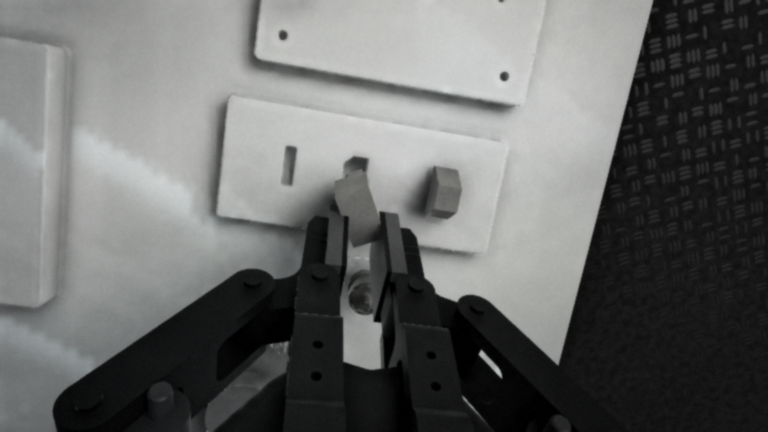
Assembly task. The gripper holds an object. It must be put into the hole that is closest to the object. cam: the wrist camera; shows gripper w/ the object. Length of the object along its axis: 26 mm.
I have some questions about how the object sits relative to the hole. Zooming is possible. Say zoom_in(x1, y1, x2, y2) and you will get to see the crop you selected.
zoom_in(300, 130, 420, 250)
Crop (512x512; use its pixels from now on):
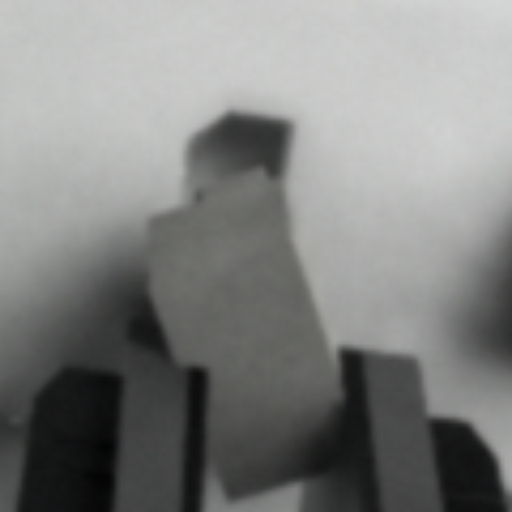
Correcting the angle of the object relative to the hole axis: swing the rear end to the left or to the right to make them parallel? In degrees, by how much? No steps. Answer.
1° left
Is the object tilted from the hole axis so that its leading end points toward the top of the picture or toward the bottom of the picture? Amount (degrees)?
13° up
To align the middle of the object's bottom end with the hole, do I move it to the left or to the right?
left
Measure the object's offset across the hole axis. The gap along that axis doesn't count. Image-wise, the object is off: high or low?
Low
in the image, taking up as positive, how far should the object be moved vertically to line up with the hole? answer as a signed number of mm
+3.4 mm
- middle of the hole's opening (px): (228, 207)
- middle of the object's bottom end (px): (248, 259)
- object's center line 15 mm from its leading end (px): (254, 323)
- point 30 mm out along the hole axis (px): (232, 256)
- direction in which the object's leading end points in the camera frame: [-0.08, -0.42, 0.90]
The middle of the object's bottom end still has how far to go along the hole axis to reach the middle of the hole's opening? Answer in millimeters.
Unclear when looking along the axis: probably 0 to 18 mm. A look from the side would help.
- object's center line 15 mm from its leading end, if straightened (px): (252, 286)
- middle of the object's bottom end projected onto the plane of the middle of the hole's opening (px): (246, 241)
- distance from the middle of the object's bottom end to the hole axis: 3.8 mm
